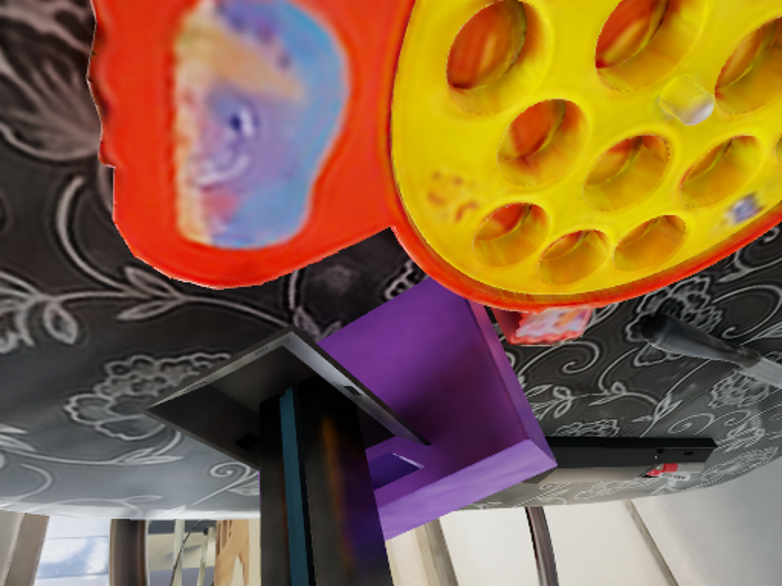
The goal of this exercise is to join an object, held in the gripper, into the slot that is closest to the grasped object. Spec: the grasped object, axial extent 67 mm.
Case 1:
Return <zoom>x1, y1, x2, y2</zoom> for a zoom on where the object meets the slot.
<zoom>80, 206, 460, 586</zoom>
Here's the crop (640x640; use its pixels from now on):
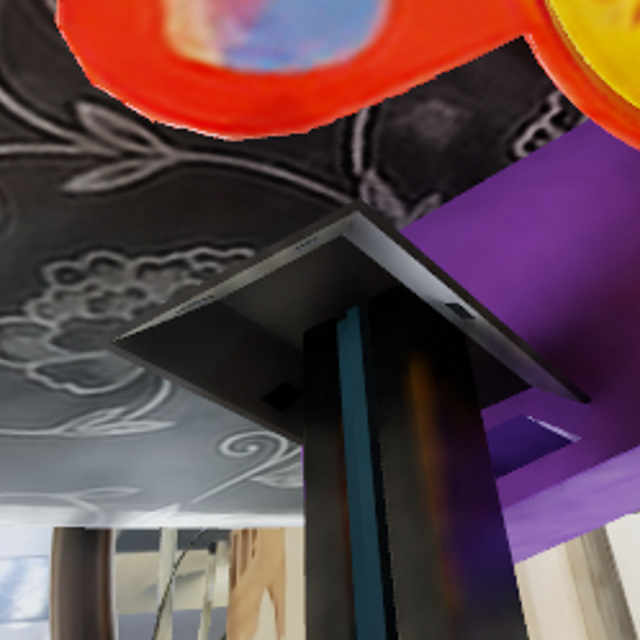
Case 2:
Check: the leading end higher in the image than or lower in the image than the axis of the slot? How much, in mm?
6.4 mm higher
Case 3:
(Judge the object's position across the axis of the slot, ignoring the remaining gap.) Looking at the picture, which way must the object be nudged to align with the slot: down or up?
Down
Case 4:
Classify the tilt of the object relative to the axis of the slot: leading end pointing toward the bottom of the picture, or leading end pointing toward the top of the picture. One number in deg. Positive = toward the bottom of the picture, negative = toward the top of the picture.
4
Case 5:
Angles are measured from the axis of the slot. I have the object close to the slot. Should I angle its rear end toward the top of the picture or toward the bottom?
Bottom
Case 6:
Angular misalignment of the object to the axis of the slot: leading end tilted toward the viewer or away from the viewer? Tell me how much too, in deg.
1° away
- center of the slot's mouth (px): [475, 462]
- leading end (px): [486, 425]
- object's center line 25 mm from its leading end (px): [408, 373]
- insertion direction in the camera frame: [0.51, 0.50, 0.70]
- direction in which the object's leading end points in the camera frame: [0.46, 0.56, 0.69]
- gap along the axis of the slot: 1.6 mm
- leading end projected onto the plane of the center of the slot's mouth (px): [490, 427]
